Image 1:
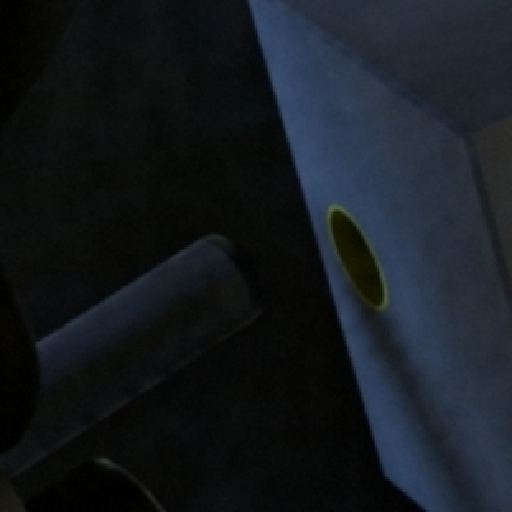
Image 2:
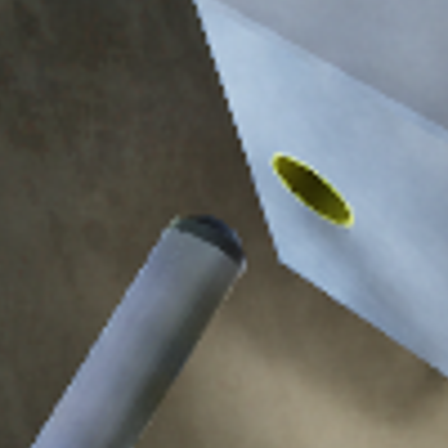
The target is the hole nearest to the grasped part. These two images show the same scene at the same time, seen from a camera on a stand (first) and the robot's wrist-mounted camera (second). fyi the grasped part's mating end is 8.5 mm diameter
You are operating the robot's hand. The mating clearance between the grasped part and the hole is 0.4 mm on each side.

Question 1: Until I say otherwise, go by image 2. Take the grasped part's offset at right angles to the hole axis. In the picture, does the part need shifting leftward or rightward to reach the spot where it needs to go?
It needs shifting rightward.
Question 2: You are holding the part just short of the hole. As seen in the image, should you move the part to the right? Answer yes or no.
Yes
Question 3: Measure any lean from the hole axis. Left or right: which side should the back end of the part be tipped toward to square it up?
Left
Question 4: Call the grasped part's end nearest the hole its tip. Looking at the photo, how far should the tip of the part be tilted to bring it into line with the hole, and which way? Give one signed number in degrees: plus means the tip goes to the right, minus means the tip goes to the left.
11°
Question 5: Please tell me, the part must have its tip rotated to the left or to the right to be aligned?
To the right.
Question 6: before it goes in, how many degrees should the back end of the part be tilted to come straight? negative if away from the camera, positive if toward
-5°
